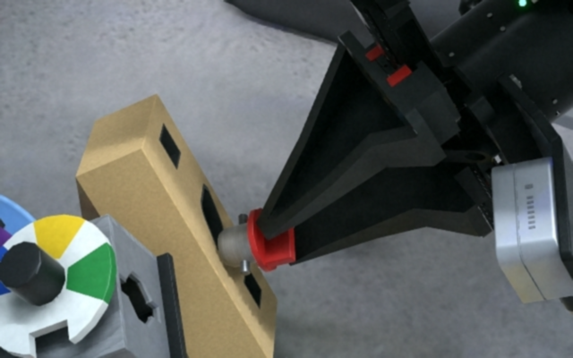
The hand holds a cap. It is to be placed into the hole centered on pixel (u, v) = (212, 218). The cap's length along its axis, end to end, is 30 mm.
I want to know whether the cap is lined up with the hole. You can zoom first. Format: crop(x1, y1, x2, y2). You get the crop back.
crop(110, 148, 320, 358)
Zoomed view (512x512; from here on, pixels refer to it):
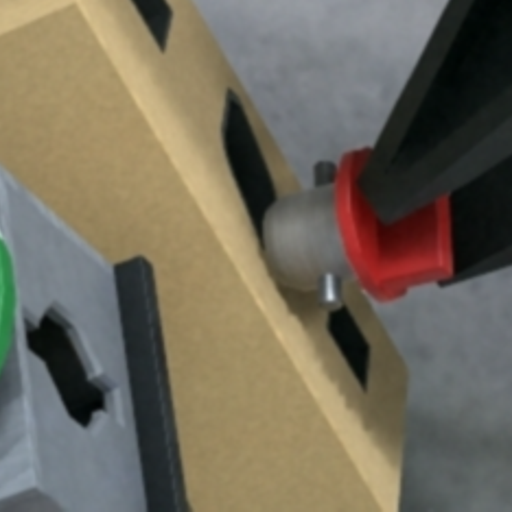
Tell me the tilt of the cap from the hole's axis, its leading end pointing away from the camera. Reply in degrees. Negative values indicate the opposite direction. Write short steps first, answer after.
If it were straight, the cap would be seen about 73° from end-on
It's seen about 68° from end-on
Its rear end leans 73 - 68 = 5° closer to the camera, so its leading end points farther from the camera
=> 5
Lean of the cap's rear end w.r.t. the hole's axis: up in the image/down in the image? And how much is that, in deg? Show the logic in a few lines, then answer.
Leading end at (279, 246)
30 mm back along its center line: (442, 208)
If it were straight, that would be at (438, 182)
The difference has a component of 25.8 px down in the image
At about 5.96 px/mm, that's 25.8 / 5.96 = 4.3 mm
Its rear end leans asin(4.3 / 30) = 8° that way, so its leading end points up in the image
=> Down, 8°
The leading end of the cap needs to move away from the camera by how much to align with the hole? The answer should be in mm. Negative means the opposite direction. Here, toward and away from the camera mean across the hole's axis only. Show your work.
Leading end at (279, 246), hole at (250, 171)
Gap along the axis ≈ 1.9 mm
Pushed straight in, it lands at (270, 250)
Its miss has a component of 11.6 px closer to the camera
Scale that way ≈ 1.75 px/mm
Offset = 11.6 / 1.75 = 6.6 mm
=> 6.6
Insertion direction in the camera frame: [-0.90, 0.37, 0.24]
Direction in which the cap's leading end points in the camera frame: [-0.92, 0.22, 0.33]
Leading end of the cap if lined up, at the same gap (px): (260, 167)
